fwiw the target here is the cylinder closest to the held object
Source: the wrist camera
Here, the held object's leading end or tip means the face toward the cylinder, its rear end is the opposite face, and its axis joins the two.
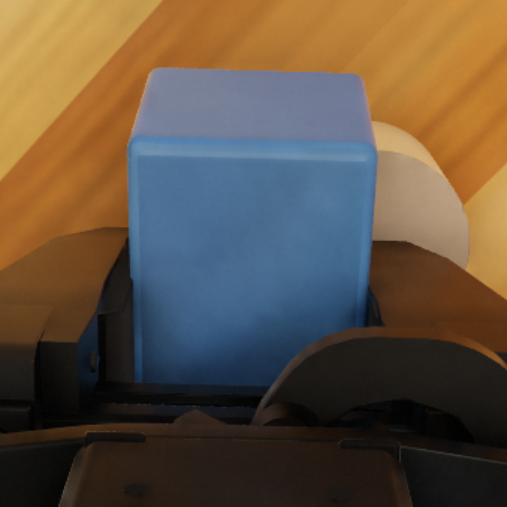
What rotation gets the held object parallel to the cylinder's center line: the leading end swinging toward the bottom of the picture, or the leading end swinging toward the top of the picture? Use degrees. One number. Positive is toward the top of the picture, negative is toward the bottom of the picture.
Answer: -9.6
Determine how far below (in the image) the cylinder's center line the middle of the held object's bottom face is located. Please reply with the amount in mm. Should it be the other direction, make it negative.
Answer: 2.6
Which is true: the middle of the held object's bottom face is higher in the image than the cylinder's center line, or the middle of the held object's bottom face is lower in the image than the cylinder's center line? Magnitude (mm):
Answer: 2.6 mm lower
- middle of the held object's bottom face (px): x=251, y=273
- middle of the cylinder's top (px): x=373, y=246
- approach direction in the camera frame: [0.01, -0.29, 0.96]
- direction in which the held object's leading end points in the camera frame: [0.01, -0.45, 0.89]
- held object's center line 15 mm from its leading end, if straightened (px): x=248, y=303
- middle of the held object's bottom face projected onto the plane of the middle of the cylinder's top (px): x=252, y=263
